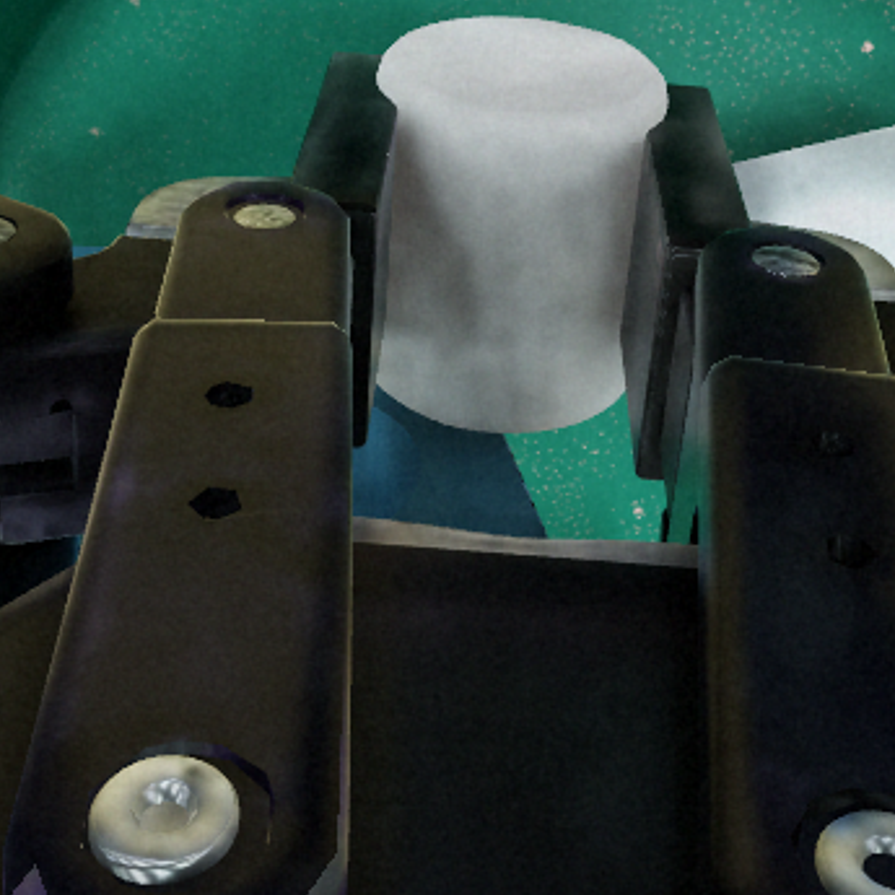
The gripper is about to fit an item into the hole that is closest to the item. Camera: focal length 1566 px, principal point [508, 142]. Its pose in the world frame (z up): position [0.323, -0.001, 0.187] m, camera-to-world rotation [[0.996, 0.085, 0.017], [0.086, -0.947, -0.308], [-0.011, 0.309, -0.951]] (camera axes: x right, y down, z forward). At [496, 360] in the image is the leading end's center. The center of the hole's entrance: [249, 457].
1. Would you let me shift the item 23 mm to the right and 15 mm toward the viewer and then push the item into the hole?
Not yet. That move goes the wrong way. Swing the item's tail end 7° away from the viewer, pivoting on its leading end. Move the item 23 mm to the left and 15 mm toward the viewer. Then slide it straight in.
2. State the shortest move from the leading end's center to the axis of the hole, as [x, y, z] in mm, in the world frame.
[-22.0, 0.2, 15.8]
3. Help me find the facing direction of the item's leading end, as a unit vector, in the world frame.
[0.00, -0.99, -0.12]
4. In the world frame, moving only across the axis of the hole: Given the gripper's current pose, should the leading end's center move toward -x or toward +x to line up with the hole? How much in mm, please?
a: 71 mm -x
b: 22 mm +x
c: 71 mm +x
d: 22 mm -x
d
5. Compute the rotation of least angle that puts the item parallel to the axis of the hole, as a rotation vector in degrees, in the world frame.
[-7, 0, -1]
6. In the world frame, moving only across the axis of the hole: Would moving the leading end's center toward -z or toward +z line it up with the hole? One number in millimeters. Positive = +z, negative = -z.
16
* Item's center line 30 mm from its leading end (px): [522, 86]
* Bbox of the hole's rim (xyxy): [70, 379, 421, 555]
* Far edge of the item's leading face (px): [493, 290]
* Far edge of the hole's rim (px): [267, 378]
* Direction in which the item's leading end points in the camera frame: [-0.08, 0.90, 0.42]
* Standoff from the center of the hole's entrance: 4 mm
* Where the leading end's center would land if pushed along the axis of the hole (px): [492, 399]
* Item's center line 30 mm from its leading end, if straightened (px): [525, 73]
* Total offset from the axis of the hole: 27 mm
